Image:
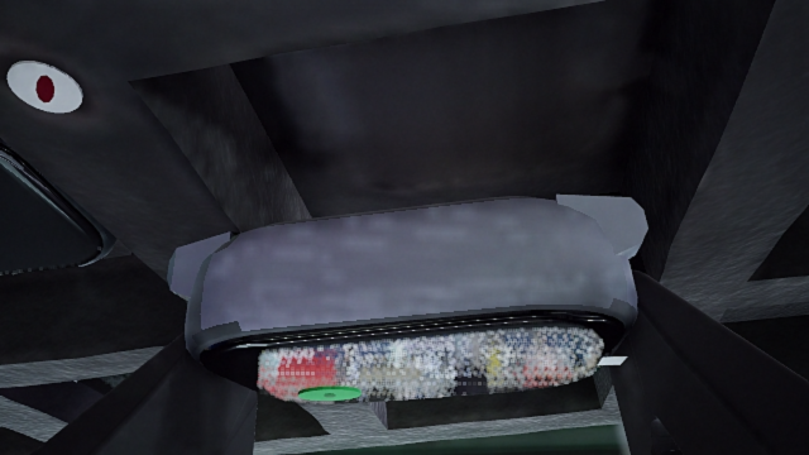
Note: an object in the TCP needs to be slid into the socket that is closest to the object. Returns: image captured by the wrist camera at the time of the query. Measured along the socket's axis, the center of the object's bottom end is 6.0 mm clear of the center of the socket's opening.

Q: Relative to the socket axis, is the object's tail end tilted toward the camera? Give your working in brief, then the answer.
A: Leading end at [411, 257]
10 mm back along its center line: [415, 337]
If it were straight, that would be at [416, 333]
The difference has a component of 4.8 px away from the camera
At about 3.53 px/mm, that's 4.8 / 3.53 = 1.4 mm
Its tail end leans asin(1.4 / 10) = 8° that way, so its leading end points toward the camera
Answer: no

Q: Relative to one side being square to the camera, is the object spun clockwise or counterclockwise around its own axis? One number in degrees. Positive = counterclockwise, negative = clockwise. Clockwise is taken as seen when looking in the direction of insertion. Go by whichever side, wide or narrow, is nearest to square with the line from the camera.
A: +7

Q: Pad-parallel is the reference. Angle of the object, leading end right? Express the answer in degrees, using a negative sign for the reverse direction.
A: +2

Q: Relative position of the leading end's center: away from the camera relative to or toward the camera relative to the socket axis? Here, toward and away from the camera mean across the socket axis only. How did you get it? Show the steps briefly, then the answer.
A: Leading end at [411, 257], socket at [466, 216]
Gap along the axis ≈ 6.0 mm
Pushed straight in, it lands at [409, 217]
Its miss has a component of 4.5 px toward the camera
Scale that way ≈ 4.41 px/mm
Offset = 4.5 / 4.41 = 1.0 mm
Answer: toward

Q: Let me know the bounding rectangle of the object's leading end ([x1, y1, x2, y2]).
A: [201, 172, 590, 310]

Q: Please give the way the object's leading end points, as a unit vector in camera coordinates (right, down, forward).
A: [-0.04, -0.90, 0.44]

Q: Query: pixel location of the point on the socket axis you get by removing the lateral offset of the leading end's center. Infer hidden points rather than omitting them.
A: [471, 256]
